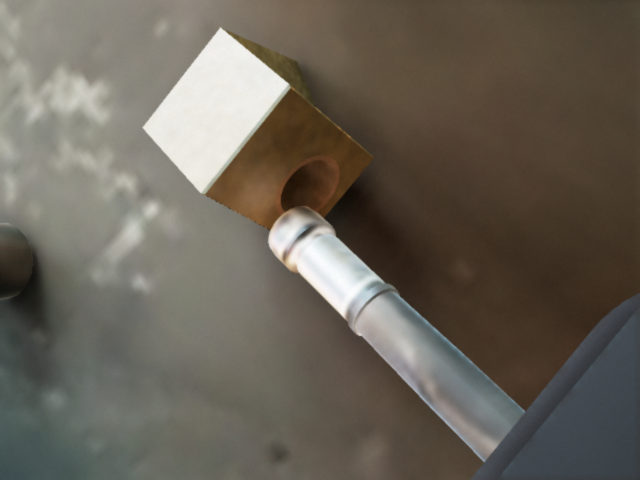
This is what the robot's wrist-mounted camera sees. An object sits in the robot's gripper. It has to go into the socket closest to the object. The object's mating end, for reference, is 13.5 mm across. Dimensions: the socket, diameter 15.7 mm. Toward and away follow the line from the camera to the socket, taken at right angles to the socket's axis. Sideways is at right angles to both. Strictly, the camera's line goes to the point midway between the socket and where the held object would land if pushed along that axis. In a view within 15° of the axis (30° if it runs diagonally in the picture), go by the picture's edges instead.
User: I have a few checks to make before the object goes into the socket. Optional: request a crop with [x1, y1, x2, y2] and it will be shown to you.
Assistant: [130, 70, 470, 410]
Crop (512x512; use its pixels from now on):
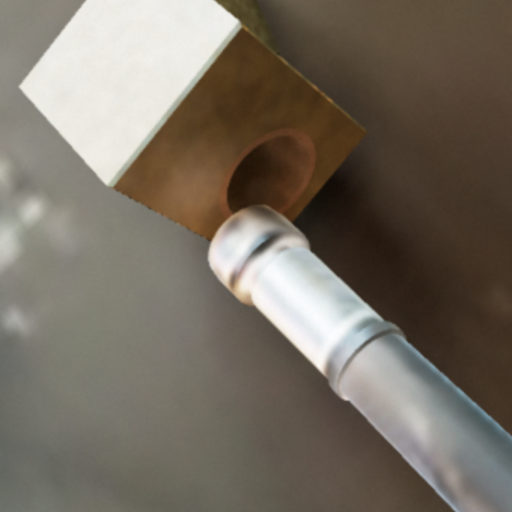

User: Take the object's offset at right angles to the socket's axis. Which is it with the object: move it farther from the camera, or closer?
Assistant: Move it farther from the camera, 3.7 mm.

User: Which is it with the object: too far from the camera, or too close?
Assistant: Too close to the camera, 3.7 mm.

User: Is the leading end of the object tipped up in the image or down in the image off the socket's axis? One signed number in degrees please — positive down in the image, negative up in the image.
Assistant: 1

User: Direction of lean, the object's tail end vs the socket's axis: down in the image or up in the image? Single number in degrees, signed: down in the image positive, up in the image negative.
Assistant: -1
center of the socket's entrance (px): (268, 179)
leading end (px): (240, 236)
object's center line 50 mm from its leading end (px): (466, 457)
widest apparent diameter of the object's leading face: 86 px
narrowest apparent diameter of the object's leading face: 53 px
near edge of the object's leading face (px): (220, 218)
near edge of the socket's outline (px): (246, 155)
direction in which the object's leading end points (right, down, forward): [-0.59, -0.56, 0.58]
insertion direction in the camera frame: [-0.58, -0.58, 0.57]
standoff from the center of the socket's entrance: 6.9 mm
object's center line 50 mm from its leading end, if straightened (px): (460, 464)
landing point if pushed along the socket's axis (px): (215, 211)
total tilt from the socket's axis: 1°
